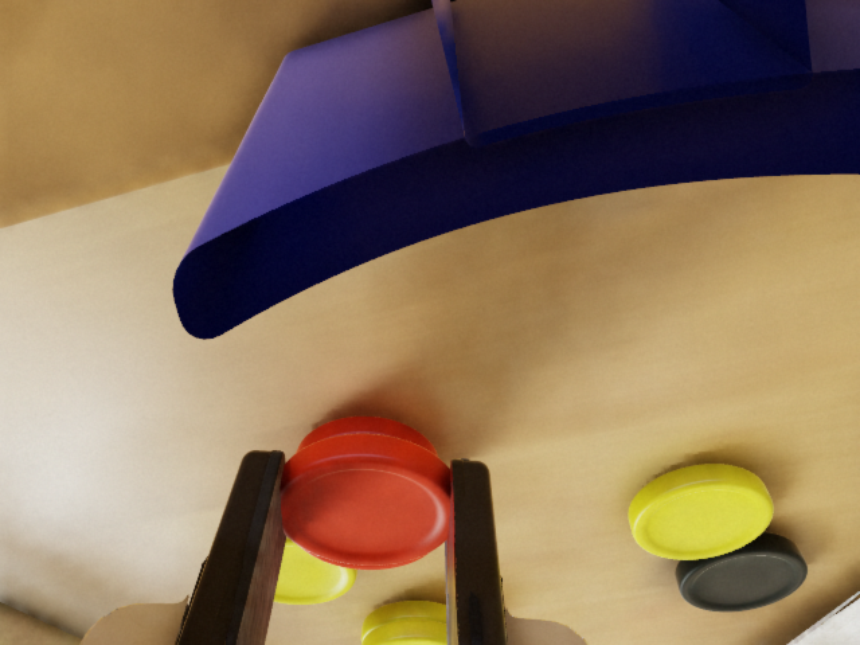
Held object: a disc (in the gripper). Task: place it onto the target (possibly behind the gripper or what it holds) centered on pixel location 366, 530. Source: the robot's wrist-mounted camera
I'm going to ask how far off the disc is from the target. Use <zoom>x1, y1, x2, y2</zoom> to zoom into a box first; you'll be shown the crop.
<zoom>80, 205, 520, 645</zoom>
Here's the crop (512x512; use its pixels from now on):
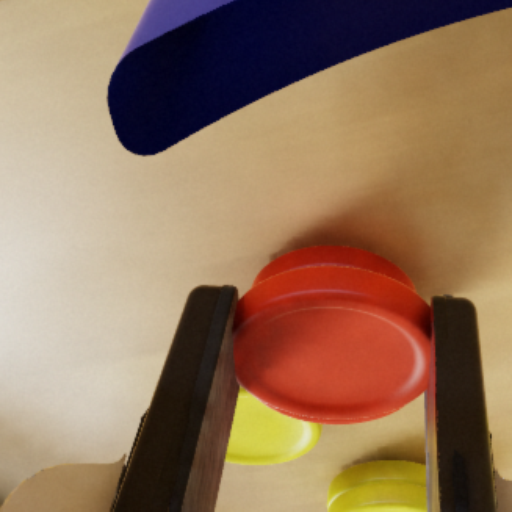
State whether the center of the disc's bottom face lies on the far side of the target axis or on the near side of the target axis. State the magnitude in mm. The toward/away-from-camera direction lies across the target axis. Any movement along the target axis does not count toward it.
19 mm to the near side
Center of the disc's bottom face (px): [335, 331]
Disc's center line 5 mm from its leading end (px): [333, 360]
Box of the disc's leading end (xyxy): [229, 262, 440, 390]
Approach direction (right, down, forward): [0.00, -0.64, 0.77]
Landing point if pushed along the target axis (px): [337, 308]
